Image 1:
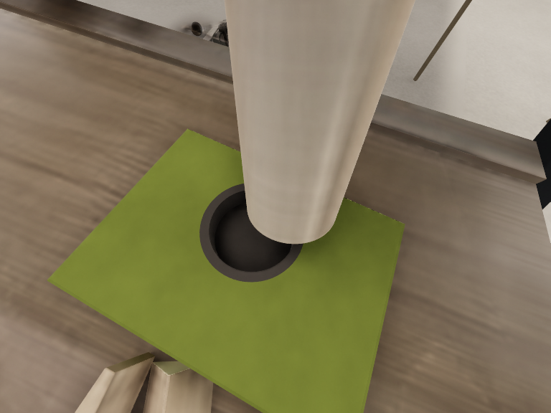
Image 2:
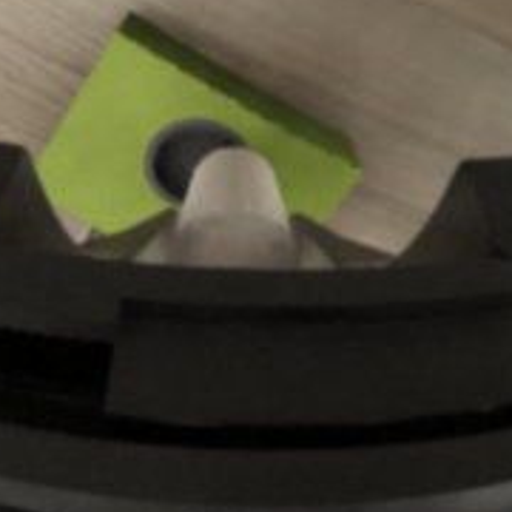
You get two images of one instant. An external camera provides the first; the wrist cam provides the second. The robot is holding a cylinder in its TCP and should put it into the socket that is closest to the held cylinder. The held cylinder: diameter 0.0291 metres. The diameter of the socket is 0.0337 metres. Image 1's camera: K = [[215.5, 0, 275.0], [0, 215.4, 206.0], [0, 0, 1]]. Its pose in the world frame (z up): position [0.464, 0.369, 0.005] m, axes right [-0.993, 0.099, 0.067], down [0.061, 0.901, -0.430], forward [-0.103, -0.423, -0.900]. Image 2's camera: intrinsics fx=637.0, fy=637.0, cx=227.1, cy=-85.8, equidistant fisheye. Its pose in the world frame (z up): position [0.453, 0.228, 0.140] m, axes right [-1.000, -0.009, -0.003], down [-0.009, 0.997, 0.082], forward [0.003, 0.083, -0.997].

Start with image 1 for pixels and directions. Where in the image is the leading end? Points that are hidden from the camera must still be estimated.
[291, 206]

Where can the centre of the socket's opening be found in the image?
[253, 227]

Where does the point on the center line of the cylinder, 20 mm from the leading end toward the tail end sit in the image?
[297, 155]

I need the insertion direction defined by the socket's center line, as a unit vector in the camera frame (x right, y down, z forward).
[-0.07, 0.43, 0.90]

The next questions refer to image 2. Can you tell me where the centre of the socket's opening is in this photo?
[198, 167]

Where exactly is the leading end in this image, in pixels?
[233, 186]

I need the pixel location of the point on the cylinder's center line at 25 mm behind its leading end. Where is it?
[233, 203]

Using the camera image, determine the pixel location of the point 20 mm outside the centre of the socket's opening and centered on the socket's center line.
[195, 193]

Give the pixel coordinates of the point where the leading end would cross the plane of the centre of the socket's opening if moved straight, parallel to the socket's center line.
[233, 166]

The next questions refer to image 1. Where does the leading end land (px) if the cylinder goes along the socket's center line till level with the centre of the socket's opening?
[286, 223]

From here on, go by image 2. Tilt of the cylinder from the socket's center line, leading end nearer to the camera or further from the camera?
further

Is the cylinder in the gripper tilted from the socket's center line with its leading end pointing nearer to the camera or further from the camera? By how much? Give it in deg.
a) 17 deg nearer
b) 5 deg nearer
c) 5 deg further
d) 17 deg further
d

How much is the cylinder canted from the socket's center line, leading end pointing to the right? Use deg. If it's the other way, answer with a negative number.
1

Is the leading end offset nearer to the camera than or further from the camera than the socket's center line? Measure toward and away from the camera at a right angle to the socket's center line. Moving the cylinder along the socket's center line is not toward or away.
nearer
